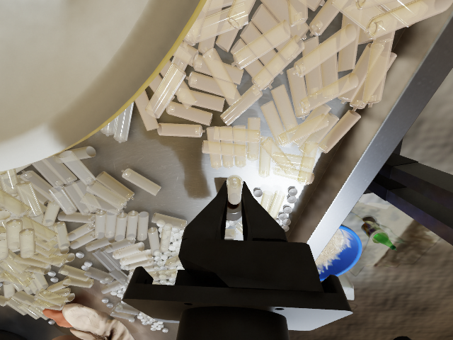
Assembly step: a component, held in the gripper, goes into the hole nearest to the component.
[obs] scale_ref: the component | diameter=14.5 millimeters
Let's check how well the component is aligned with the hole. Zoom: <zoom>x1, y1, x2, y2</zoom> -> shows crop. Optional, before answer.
<zoom>180, 150, 280, 250</zoom>
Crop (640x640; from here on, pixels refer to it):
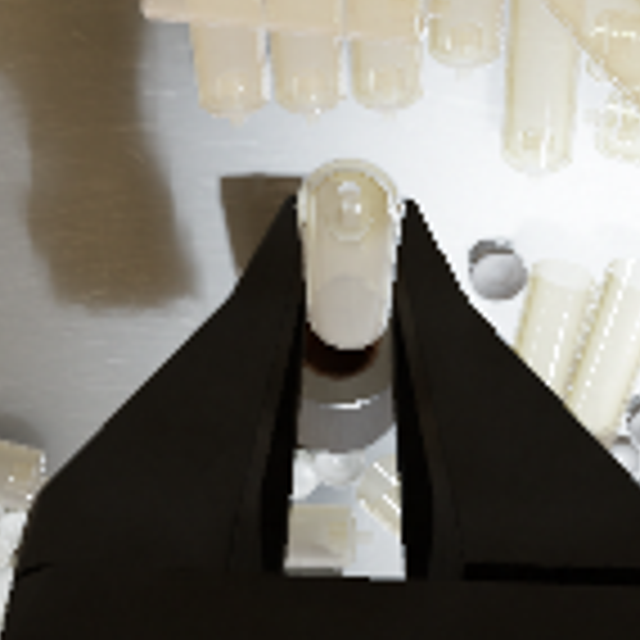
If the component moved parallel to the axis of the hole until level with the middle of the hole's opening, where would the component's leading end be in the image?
(346, 371)
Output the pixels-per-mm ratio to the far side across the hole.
4.5
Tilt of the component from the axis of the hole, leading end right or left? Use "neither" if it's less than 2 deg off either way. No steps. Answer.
neither
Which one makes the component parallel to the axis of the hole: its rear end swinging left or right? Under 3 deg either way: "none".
none
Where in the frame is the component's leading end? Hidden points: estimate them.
(348, 308)
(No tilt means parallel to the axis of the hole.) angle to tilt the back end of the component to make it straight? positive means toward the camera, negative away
-15.5°
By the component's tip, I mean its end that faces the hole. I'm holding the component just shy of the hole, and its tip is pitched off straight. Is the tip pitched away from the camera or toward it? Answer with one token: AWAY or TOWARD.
AWAY
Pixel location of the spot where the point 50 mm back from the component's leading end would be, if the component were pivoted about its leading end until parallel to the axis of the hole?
(355, 117)
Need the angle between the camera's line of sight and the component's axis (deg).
16.6 deg
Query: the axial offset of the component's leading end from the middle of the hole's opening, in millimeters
22 mm
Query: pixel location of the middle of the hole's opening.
(337, 340)
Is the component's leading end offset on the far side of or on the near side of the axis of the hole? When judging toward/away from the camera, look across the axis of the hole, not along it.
near side
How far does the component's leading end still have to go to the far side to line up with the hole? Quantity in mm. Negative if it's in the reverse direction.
7
